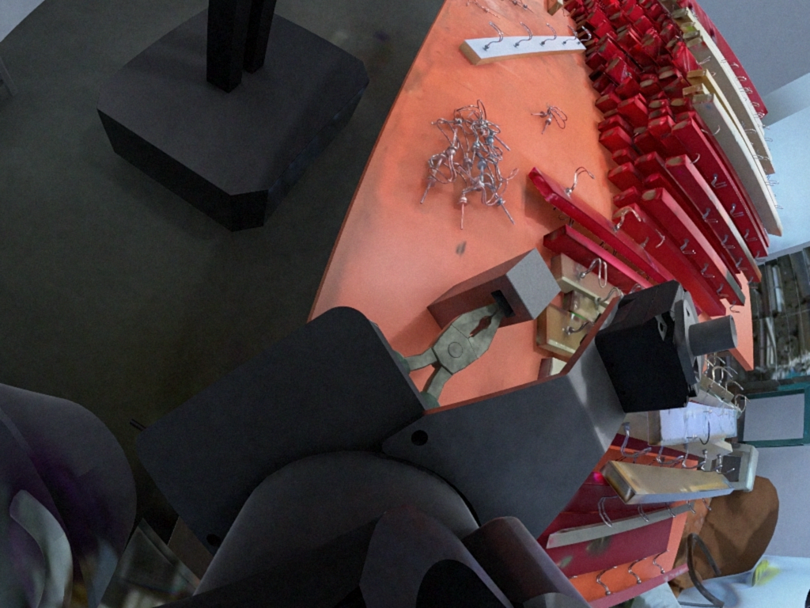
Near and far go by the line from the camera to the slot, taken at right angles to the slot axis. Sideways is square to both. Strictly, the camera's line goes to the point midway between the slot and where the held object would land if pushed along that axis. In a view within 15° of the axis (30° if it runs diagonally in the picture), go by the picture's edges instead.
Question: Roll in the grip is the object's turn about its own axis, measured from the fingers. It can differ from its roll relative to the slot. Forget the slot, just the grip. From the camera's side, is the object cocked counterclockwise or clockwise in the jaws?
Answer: counterclockwise

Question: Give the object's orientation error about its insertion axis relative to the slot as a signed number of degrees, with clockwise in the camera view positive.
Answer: -7.6°

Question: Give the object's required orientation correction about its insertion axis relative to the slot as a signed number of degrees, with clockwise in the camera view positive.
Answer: 7.6°

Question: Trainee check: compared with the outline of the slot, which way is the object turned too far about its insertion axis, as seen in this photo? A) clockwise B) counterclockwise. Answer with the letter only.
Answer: B

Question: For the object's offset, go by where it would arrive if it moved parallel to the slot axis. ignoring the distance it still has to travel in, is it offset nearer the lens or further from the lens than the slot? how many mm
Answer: further from the lens, 5.3 mm

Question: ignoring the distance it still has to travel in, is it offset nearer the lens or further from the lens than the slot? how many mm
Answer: further from the lens, 5.3 mm
